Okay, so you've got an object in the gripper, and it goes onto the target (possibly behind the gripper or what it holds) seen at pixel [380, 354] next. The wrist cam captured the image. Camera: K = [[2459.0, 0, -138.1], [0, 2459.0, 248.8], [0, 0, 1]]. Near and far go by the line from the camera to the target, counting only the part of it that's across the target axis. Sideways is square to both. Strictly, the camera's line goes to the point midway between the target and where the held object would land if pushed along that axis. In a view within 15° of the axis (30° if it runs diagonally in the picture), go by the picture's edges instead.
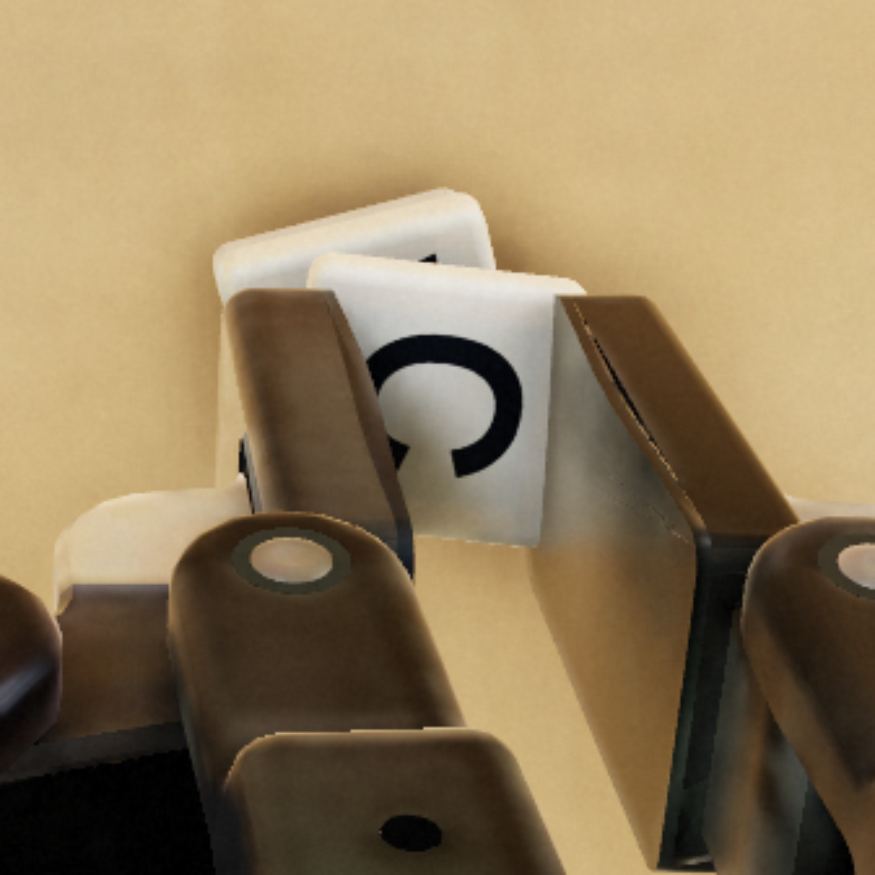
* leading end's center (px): (425, 391)
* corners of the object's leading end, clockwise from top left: (310, 246), (585, 276), (537, 532), (270, 502)
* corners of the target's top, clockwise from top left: (221, 272), (484, 206), (534, 433), (281, 492)
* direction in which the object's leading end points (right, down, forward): [0.05, -0.26, 0.96]
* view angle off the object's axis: 20.9 degrees
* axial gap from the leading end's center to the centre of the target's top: 7.6 mm
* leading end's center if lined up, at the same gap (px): (395, 404)
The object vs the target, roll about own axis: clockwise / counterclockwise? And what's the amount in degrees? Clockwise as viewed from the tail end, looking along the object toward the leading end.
clockwise, 22.4 degrees
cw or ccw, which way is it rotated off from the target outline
cw
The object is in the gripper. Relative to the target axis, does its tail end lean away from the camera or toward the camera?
toward
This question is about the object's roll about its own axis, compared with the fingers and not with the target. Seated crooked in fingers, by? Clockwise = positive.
+6.1°
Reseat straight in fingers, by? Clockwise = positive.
-6.1°
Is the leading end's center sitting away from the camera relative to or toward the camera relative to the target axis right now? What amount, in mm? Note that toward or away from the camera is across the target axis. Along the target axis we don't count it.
toward, 0.3 mm
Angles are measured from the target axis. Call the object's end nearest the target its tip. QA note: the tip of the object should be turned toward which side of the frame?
Right
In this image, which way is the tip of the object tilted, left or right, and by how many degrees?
Left, 3.5 degrees
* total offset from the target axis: 2.2 mm
